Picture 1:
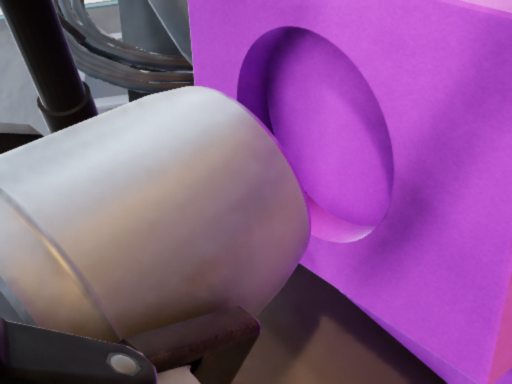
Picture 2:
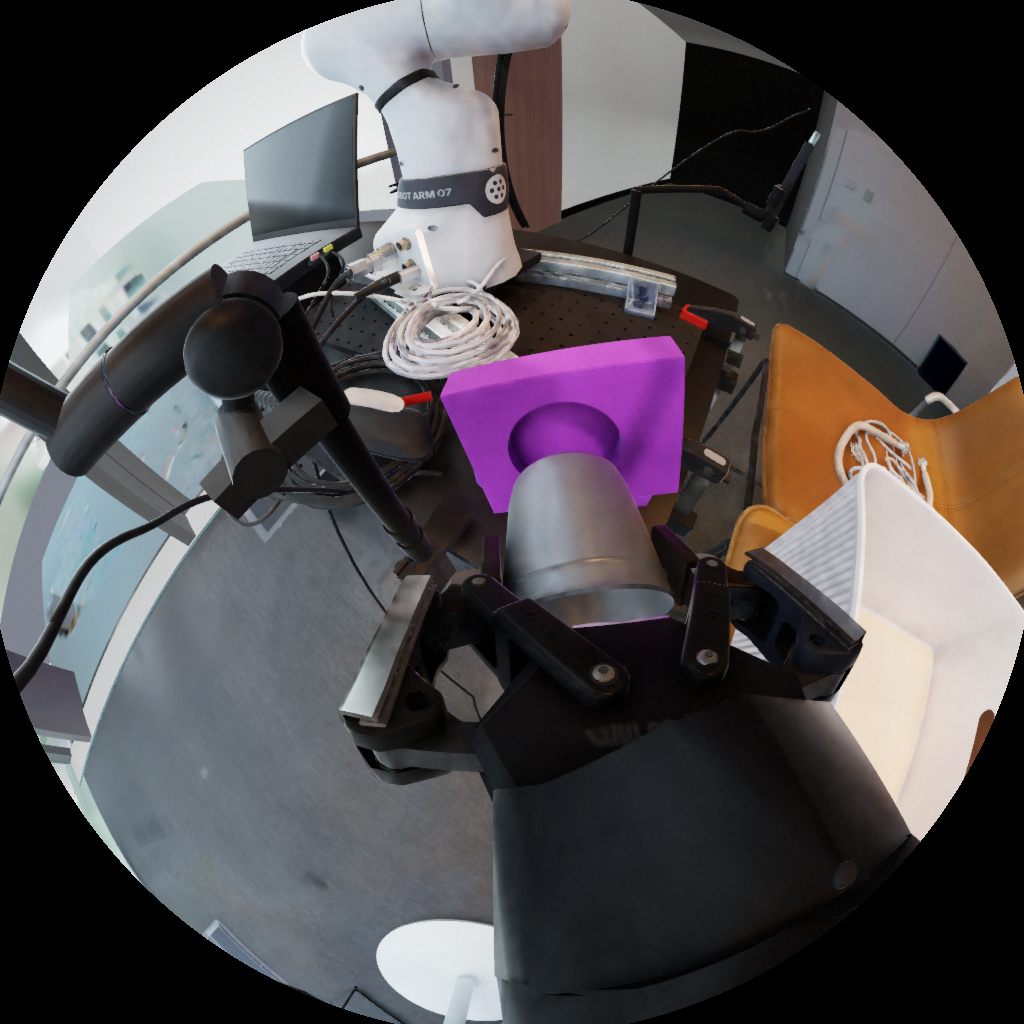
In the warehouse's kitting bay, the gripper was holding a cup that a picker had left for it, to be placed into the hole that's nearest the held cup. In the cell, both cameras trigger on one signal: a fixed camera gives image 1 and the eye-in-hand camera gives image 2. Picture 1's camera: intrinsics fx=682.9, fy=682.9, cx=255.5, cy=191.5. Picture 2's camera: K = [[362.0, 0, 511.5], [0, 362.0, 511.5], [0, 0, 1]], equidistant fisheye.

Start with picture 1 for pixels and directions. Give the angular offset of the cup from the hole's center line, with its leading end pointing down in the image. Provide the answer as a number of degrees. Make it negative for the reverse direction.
-10
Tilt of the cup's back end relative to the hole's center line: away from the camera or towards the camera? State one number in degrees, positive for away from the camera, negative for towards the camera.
0
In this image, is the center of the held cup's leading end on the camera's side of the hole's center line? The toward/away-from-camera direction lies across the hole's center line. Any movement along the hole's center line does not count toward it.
no
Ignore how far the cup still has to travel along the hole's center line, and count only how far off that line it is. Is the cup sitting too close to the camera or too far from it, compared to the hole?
Too far
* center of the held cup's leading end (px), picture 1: (234,178)
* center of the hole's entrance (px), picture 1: (306,138)
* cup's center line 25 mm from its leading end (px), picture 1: (165,227)
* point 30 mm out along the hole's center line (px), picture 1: (224,173)
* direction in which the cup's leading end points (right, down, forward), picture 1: [0.69, -0.50, 0.52]
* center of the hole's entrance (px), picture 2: (565,450)
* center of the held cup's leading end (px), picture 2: (566,487)
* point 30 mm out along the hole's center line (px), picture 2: (566,487)
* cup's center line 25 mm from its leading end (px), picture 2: (573,527)
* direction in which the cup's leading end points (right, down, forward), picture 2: [-0.05, -0.83, 0.56]
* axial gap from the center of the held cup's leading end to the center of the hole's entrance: 26.7 mm
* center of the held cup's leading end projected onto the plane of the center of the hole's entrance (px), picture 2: (565,454)
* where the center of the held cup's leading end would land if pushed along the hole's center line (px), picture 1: (305,147)
